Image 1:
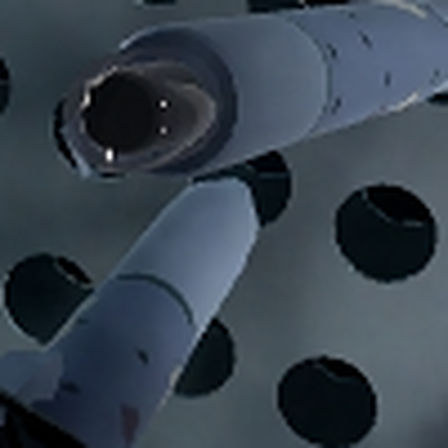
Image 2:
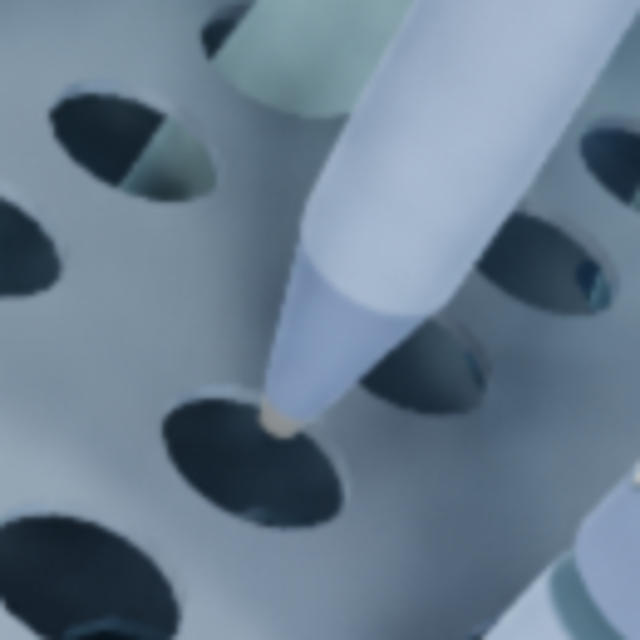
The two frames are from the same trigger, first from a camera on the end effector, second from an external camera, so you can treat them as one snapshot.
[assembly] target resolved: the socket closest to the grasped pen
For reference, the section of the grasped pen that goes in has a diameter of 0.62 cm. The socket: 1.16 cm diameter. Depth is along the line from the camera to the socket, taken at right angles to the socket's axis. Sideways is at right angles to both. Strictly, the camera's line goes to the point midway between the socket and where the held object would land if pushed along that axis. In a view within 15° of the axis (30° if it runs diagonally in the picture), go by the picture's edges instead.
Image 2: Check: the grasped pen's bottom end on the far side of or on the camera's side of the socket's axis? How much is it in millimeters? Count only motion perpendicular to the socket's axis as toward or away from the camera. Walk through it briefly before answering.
Image 2: leading end at (277, 423), socket at (256, 456)
Image 1: leading end at (238, 189), socket at (240, 182)
Let g be the gap along the axis, d the offset away from image 2's camera, and s the offset to the right in image 2
s ≈ 0.2 mm
In image 2 it looks 2.2 mm out along the axis: 0.79 g + 0.62 d = 2.2
In image 1 it looks 0.2 mm across the axis (right is positive): -0.85 d - 0.52 s = 0.2
Solving: g = 3.1 mm, d = -0.4 mm
Answer: 0.4 mm to the camera's side

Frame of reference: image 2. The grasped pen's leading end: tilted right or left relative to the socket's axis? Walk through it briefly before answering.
Leading end at (277, 423)
20 mm back along its center line: (426, 172)
If it were straight, that would be at (407, 159)
The difference has a component of 23.1 px right
At about 18.54 px/mm, that's 23.1 / 18.54 = 1.2 mm
Its tail end leans asin(1.2 / 20) = 3° that way, so its leading end points left
Answer: Left
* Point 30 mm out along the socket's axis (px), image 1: (184, 273)
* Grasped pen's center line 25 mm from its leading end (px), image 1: (194, 250)
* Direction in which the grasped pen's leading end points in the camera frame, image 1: [0.27, -0.17, 0.95]
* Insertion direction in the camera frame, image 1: [0.28, -0.23, 0.93]
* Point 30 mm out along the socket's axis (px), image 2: (454, 55)
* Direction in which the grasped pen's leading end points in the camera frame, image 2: [-0.42, 0.69, 0.59]
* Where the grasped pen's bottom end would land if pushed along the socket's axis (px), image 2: (258, 461)
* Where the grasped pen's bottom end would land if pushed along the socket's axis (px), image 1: (243, 180)

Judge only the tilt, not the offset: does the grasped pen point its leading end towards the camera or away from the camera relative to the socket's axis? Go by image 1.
Away

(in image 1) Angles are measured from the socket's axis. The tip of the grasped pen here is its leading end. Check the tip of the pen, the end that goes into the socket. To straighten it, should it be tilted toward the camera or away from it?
Toward the camera
